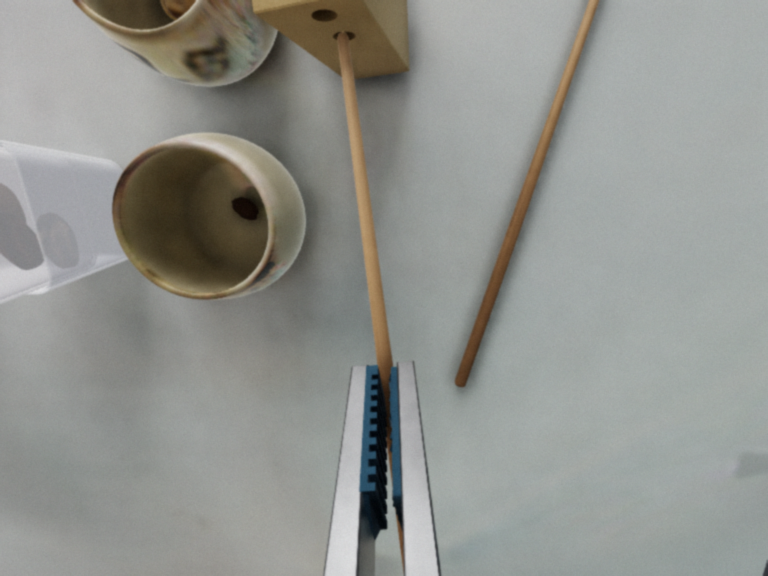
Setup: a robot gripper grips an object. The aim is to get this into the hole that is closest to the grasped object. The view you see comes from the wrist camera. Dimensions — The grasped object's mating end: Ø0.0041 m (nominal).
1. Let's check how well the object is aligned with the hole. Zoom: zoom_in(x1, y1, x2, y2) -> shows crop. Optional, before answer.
zoom_in(270, 0, 420, 150)
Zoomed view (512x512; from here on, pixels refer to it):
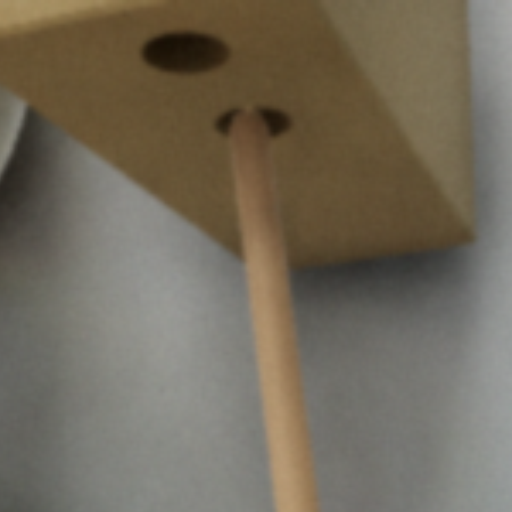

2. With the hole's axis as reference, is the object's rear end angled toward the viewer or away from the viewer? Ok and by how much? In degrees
10° toward

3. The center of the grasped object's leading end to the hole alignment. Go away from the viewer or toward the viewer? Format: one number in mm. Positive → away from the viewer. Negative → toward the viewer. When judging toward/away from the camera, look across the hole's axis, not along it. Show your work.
Leading end at (246, 113), hole at (186, 53)
Gap along the axis ≈ 4.1 mm
Pushed straight in, it lands at (242, 63)
Its miss has a component of 11.4 px away from the viewer
Scale that way ≈ 4.86 px/mm
Offset = 11.4 / 4.86 = 2.3 mm
=> -2.3

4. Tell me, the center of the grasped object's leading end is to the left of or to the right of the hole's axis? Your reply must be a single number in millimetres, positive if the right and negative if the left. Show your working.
Leading end at (246, 113), hole at (186, 53)
Gap along the axis ≈ 4.1 mm
Pushed straight in, it lands at (242, 63)
Its miss has a component of 55.6 px to the right
Scale that way ≈ 10.56 px/mm
Offset = 55.6 / 10.56 = 5.3 mm
=> 5.3
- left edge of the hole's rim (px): (140, 54)
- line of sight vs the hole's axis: 68°
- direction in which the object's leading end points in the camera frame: [-0.13, -0.99, -0.12]
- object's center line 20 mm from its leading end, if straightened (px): (264, 341)
